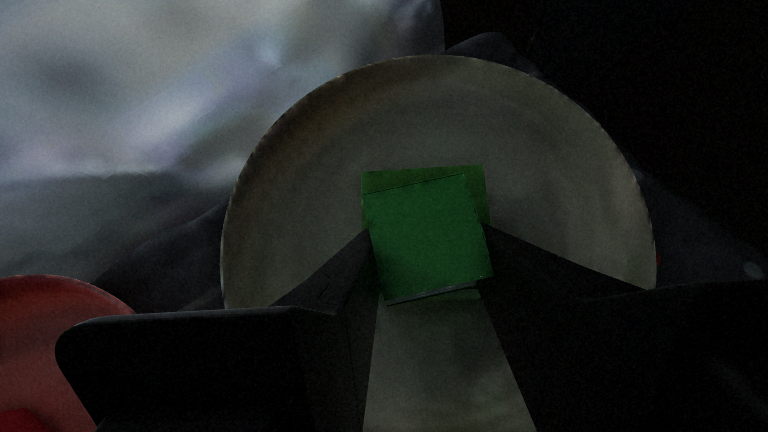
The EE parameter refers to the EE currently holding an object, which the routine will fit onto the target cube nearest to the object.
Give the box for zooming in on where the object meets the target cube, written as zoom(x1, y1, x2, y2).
zoom(240, 10, 620, 390)
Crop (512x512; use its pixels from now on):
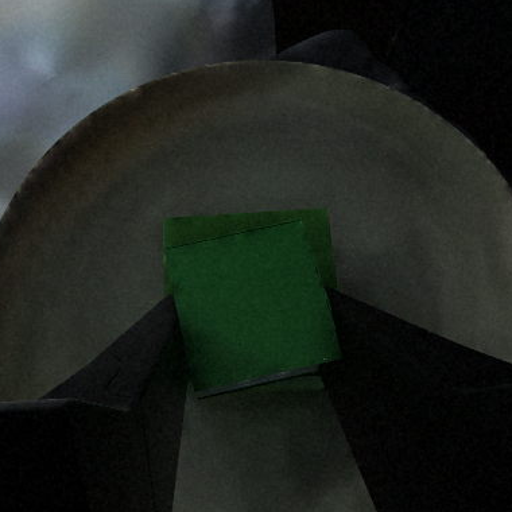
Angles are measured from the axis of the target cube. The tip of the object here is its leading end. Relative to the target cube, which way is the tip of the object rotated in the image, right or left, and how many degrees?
Left, 4 degrees
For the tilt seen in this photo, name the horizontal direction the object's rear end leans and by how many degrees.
Right, 4°
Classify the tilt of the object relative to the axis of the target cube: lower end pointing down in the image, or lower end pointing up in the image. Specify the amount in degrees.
1 degree up
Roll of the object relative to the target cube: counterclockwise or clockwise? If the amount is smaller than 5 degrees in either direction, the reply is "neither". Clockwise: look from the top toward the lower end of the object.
Counterclockwise
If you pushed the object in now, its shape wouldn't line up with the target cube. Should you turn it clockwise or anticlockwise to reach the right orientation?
Turn it clockwise.
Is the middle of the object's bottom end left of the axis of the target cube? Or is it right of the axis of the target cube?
Left
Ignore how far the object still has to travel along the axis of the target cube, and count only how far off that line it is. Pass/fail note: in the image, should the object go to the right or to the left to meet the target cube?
To the right
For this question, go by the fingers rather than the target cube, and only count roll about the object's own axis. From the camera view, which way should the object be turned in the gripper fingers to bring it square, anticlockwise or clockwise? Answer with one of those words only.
clockwise
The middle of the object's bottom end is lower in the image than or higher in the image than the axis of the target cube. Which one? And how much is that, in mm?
12.2 mm lower
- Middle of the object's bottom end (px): (241, 329)
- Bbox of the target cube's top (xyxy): [163, 206, 349, 381]
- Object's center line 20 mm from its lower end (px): (247, 311)
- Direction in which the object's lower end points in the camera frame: [0.03, 0.31, 0.95]
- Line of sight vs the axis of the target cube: 17 degrees
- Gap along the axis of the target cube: 3.6 mm
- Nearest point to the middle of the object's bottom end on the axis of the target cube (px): (249, 286)
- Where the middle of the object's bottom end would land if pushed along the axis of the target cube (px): (241, 332)
